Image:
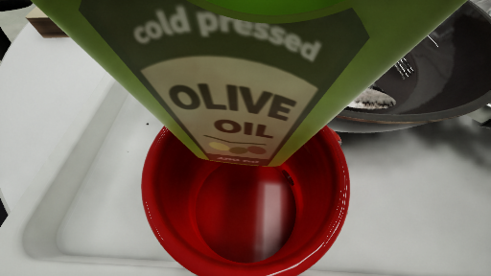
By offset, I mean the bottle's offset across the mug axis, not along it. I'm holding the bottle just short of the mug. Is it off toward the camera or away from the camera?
It's off away from the camera.
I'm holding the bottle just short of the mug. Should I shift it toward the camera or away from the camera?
I should shift it toward the camera.
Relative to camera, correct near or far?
Near
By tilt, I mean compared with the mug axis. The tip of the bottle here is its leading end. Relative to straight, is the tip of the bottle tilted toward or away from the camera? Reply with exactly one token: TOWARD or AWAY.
AWAY
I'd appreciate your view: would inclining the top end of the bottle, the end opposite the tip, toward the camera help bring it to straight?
No
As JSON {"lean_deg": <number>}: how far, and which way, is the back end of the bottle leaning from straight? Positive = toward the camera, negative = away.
{"lean_deg": 16}
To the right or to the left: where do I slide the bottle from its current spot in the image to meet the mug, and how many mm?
To the right, 1.4 mm
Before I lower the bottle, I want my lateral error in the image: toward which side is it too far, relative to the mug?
The left.
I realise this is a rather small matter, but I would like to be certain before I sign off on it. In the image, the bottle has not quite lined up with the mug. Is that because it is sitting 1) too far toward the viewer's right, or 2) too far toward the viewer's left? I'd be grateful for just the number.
2
